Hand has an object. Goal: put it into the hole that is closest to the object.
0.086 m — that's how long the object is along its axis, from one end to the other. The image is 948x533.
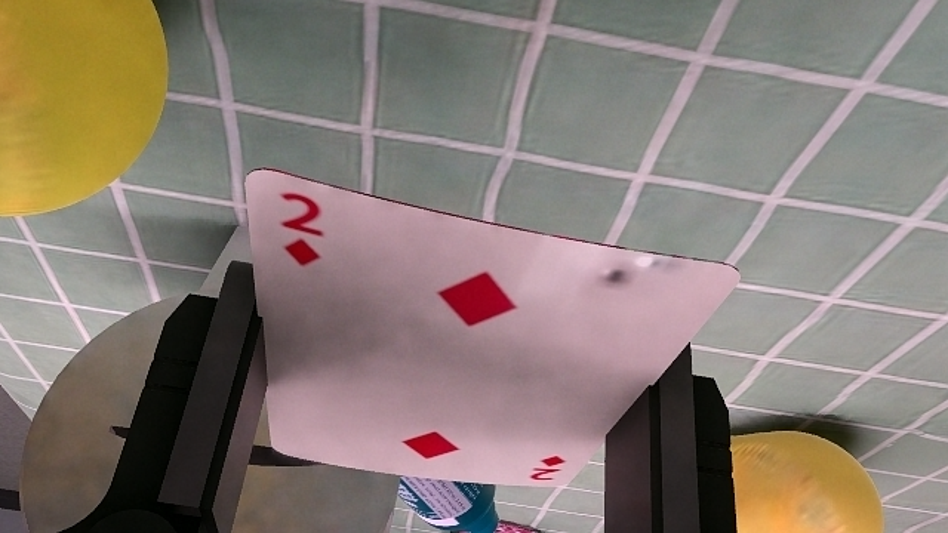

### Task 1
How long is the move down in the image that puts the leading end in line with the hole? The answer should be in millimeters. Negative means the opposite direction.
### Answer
-28

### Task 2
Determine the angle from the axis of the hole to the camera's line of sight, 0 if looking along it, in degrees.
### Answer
19°

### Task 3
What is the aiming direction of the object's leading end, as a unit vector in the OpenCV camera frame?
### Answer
[-0.15, 0.52, 0.84]

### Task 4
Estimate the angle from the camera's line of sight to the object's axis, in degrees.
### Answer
19°

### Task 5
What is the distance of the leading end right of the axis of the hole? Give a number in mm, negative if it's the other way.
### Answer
51

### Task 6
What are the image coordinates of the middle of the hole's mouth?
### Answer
(217, 450)

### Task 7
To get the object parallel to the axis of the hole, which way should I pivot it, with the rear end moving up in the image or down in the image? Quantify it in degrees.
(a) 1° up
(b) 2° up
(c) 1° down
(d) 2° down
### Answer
d

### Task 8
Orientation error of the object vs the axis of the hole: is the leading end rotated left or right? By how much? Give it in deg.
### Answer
left, 1°

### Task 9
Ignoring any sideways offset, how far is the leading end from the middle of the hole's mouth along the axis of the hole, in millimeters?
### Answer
81 mm

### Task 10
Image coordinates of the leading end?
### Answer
(420, 473)
